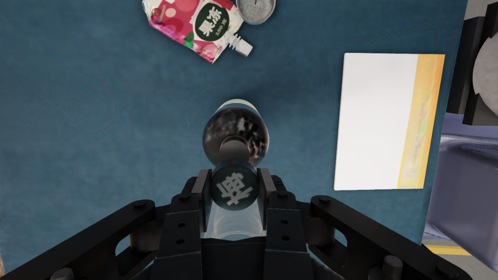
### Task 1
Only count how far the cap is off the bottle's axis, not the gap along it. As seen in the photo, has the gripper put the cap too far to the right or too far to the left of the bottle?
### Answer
It has put it too far to the right.
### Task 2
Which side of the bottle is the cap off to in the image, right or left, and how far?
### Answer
Right, 1.3 mm
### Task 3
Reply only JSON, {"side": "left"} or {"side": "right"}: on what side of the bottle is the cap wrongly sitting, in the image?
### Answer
{"side": "right"}
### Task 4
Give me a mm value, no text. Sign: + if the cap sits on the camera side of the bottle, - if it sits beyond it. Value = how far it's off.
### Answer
-6.2
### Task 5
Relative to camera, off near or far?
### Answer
Far
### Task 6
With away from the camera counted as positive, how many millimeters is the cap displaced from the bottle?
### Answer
6.2 mm
